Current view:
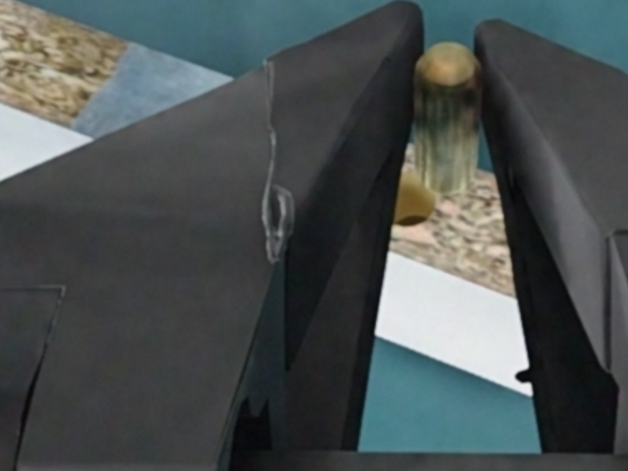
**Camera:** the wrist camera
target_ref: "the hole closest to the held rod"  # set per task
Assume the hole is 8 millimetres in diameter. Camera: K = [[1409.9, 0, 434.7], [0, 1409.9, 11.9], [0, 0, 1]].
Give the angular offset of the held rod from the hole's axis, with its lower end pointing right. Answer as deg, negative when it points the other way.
-5
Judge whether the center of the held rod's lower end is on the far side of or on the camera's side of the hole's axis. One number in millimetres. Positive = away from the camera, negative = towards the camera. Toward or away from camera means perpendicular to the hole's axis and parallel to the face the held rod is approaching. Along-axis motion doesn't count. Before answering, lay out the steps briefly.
Lower end at (444, 174), hole at (407, 199)
Gap along the axis ≈ 16.2 mm
Pushed straight in, it lands at (451, 218)
Its miss has a component of 26.7 px towards the camera
Scale that way ≈ 6.92 px/mm
Offset = 26.7 / 6.92 = 3.9 mm
Final answer: -3.9
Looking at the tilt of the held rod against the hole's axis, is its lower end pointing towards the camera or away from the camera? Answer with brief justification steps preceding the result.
Lower end at (444, 174)
20 mm back along its center line: (447, 86)
If it were straight, that would be at (435, 110)
The difference has a component of 22.3 px away from the camera
At about 7.97 px/mm, that's 22.3 / 7.97 = 2.8 mm
Its back end leans asin(2.8 / 20) = 8° that way, so its lower end points towards the camera
Final answer: towards
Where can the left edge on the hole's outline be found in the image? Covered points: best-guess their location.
(377, 205)
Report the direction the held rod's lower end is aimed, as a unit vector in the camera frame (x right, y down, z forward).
[-0.01, 0.60, 0.80]
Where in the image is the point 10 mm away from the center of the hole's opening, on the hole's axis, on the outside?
(401, 172)
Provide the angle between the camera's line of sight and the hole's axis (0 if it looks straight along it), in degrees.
21 degrees
